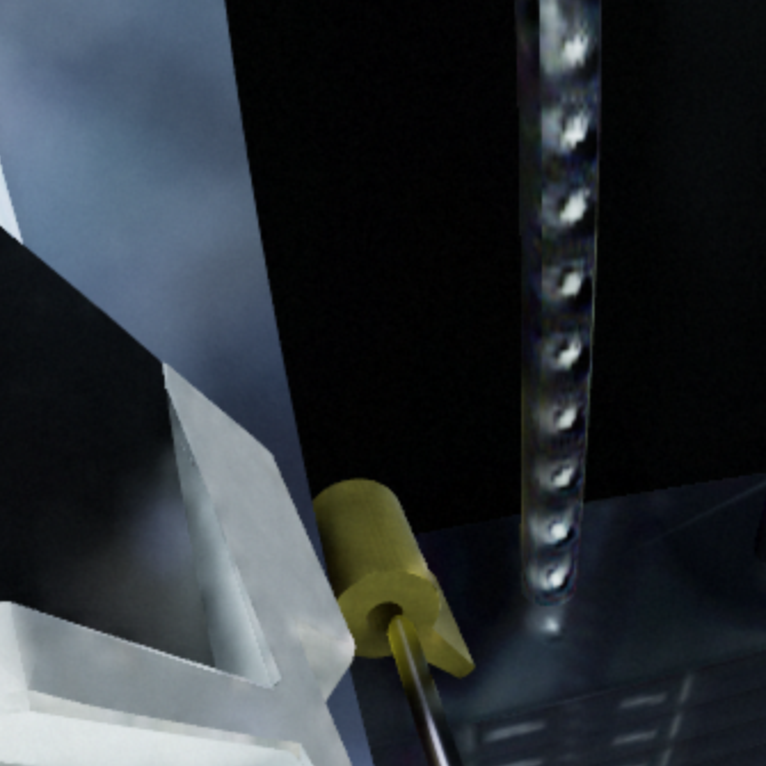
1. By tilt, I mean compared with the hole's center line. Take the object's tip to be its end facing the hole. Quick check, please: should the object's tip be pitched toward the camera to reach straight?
Yes

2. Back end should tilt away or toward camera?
away

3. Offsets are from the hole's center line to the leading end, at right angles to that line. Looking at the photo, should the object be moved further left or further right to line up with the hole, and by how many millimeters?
Further left, 3.2 mm

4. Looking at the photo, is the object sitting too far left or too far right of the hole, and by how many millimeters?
Too far right, 3.2 mm

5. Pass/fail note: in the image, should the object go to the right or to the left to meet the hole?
To the left
